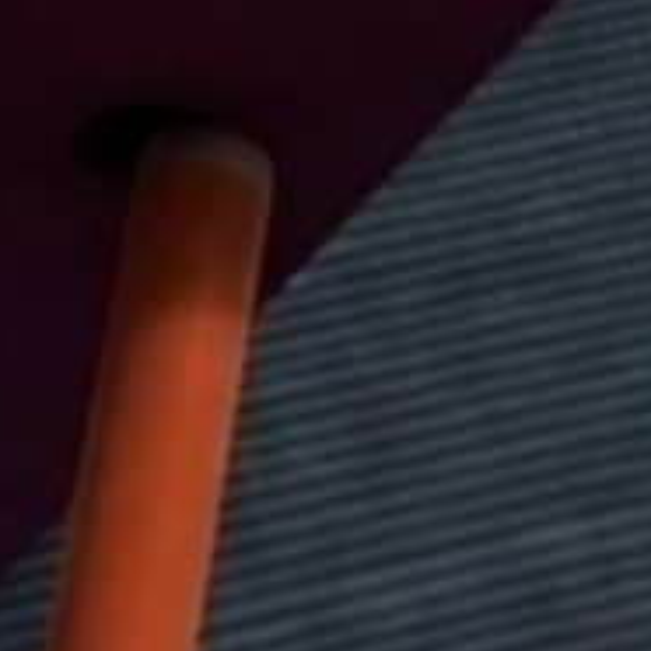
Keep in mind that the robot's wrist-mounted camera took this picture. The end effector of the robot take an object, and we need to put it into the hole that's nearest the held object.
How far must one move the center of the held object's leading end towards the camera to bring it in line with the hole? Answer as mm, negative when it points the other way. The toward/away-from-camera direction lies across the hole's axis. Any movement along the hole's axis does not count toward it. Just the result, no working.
-1.4

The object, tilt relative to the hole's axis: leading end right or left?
Right

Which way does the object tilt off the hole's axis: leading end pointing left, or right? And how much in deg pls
Right, 15°

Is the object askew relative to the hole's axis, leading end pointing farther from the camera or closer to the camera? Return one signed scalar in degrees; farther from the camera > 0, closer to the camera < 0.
2

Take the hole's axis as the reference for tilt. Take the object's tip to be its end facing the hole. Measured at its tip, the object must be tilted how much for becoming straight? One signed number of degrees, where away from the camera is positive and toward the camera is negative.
-2°
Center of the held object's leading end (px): (207, 161)
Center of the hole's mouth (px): (144, 141)
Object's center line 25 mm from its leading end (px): (141, 532)
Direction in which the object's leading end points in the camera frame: [0.18, -0.93, 0.33]
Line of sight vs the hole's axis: 60°
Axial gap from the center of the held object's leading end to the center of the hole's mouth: 2.7 mm
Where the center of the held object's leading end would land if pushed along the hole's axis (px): (203, 123)
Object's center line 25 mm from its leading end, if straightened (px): (252, 538)
